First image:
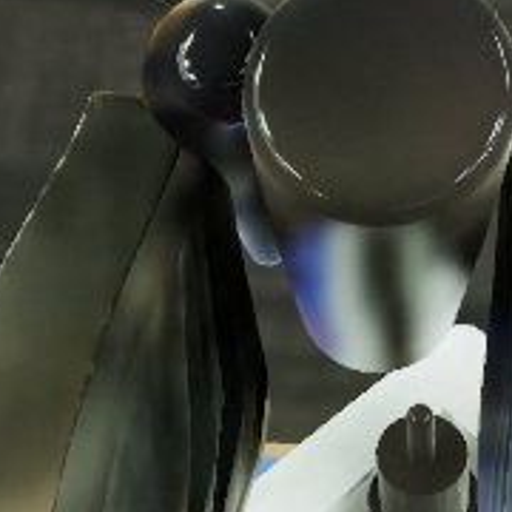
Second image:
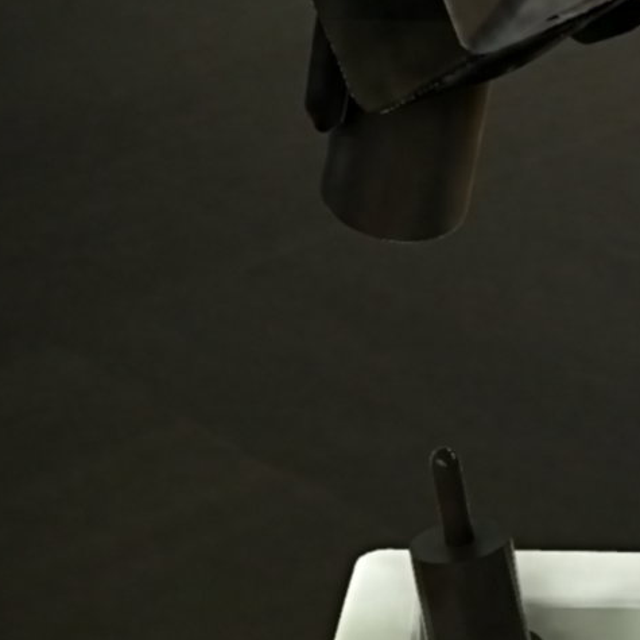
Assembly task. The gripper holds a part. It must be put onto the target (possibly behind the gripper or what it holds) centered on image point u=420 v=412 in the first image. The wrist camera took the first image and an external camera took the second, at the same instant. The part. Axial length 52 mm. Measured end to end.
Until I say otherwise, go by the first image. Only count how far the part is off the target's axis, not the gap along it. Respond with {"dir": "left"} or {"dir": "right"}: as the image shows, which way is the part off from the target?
{"dir": "left"}
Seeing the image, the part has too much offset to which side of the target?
The left
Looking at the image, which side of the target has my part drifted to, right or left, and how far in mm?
Left, 3.8 mm
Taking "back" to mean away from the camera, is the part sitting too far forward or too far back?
too far back
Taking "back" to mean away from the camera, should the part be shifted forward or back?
forward
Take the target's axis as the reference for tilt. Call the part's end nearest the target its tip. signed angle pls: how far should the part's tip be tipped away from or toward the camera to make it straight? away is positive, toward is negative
-13°
